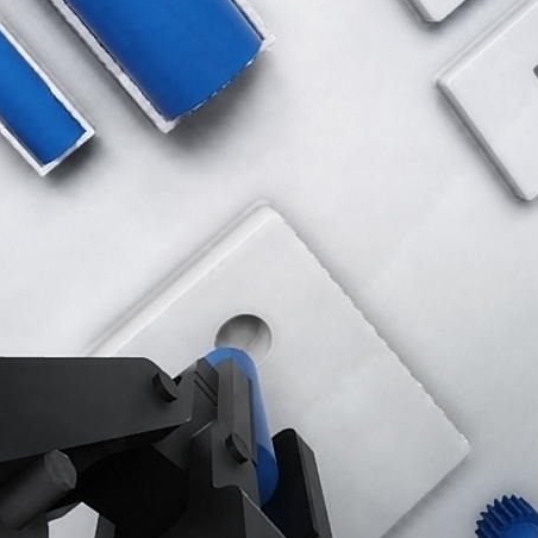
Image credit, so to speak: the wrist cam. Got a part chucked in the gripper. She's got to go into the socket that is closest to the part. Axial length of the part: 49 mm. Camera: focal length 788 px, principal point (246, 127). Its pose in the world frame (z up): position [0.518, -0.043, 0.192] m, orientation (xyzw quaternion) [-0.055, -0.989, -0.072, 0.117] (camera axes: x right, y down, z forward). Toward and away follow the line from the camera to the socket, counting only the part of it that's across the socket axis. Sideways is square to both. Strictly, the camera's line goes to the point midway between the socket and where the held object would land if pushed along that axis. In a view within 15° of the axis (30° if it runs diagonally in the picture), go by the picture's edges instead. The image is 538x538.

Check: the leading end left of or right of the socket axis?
left
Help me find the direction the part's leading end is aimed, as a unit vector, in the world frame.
[-0.16, 0.05, -0.99]
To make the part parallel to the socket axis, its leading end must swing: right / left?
left
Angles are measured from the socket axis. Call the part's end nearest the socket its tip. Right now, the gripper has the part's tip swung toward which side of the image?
Right
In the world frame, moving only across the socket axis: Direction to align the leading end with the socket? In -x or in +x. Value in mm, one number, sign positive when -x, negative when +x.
9
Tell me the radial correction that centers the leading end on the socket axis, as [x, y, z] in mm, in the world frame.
[-9.3, 0.7, 0.0]
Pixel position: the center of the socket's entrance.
(243, 342)
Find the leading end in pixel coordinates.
(226, 376)
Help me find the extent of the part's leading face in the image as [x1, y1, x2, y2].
[195, 346, 257, 405]
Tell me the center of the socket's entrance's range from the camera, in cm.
23.5 cm
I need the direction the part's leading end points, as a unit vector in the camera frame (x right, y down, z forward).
[-0.07, -0.10, 0.99]
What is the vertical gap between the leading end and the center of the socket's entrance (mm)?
20
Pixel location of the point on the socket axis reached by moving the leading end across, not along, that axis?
(261, 371)
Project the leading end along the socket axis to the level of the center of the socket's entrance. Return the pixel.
(211, 346)
